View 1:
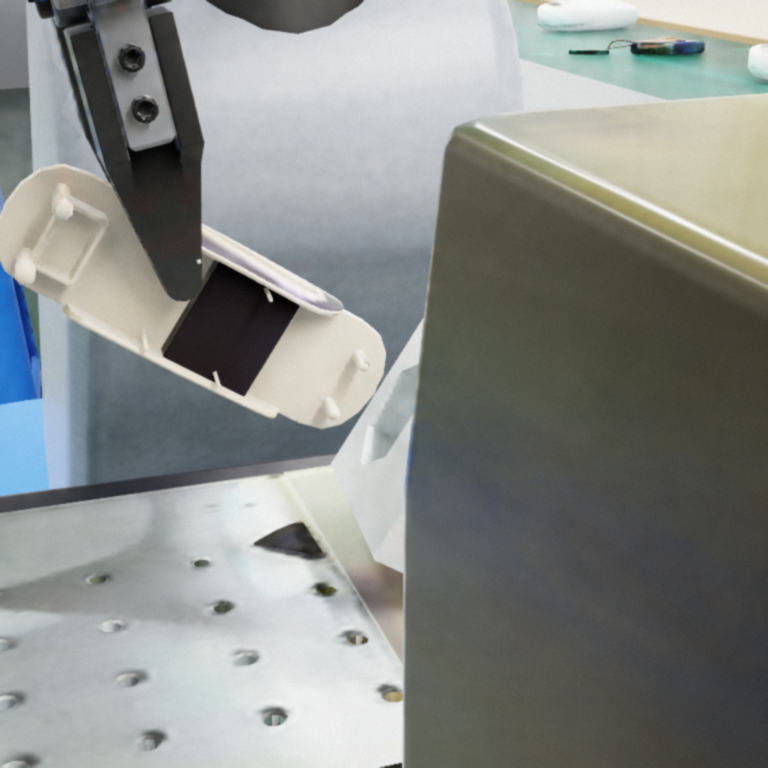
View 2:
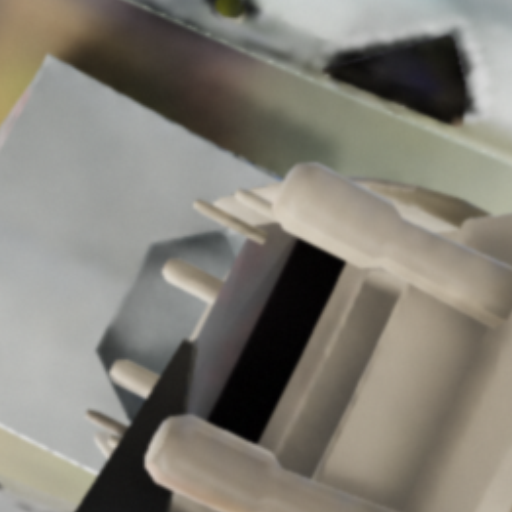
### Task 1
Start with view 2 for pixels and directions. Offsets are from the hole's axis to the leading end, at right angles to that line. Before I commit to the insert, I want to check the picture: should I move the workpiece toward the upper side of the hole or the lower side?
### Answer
Move it toward the upper side in the picture.

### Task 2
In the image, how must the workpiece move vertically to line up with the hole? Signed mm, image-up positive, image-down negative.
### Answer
+1.9 mm
